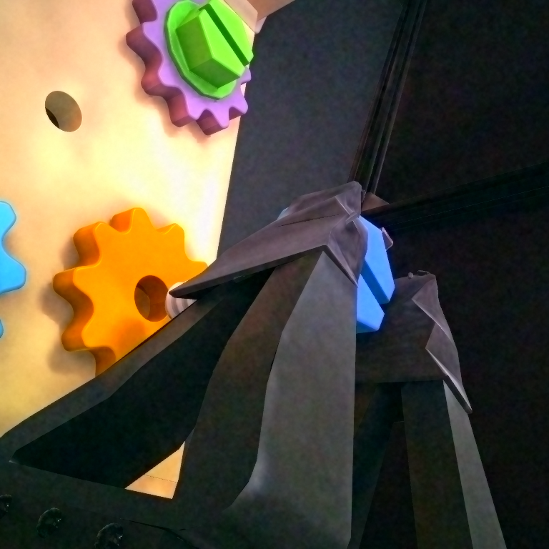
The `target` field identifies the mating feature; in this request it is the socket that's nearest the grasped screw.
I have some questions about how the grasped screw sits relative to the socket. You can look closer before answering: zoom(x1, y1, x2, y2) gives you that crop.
zoom(110, 240, 230, 360)
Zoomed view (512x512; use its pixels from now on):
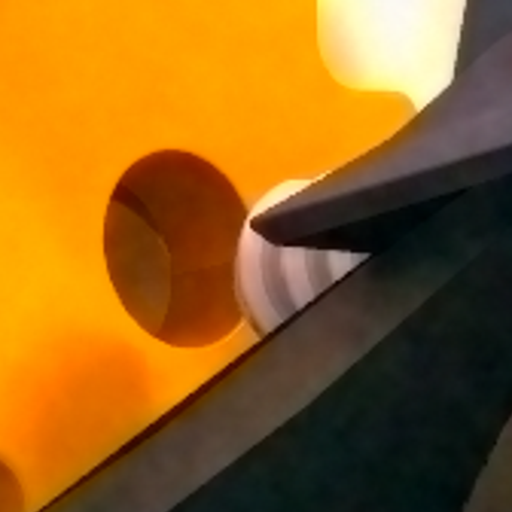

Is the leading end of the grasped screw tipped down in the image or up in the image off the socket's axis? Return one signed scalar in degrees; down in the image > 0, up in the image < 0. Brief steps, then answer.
Leading end at (288, 265)
10 mm back along its center line: (398, 243)
If it were straight, that would be at (400, 240)
The difference has a component of 2.4 px down in the image
At about 16.16 px/mm, that's 2.4 / 16.16 = 0.1 mm
Its rear end leans asin(0.1 / 10) = 1° that way, so its leading end points up in the image
Final answer: -1

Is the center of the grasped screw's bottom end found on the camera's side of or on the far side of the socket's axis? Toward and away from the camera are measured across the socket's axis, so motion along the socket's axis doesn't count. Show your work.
Leading end at (288, 265), socket at (183, 248)
Gap along the axis ≈ 12.2 mm
Pushed straight in, it lands at (162, 292)
Its miss has a component of 30.3 px towards the camera
Scale that way ≈ 11.26 px/mm
Offset = 30.3 / 11.26 = 2.7 mm
Final answer: Camera's side

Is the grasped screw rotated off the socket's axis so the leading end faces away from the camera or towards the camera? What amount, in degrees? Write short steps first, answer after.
If it were straight, the grasped screw would be seen about 44° from end-on
It's seen about 43° from end-on
Its rear end leans 44 - 43 = 1° towards the camera, so its leading end points away from the camera
Final answer: 1° away

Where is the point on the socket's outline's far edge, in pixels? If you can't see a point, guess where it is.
(255, 232)

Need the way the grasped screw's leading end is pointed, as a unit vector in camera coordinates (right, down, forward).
[-0.77, 0.16, 0.62]

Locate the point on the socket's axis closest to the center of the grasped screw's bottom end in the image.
(309, 219)
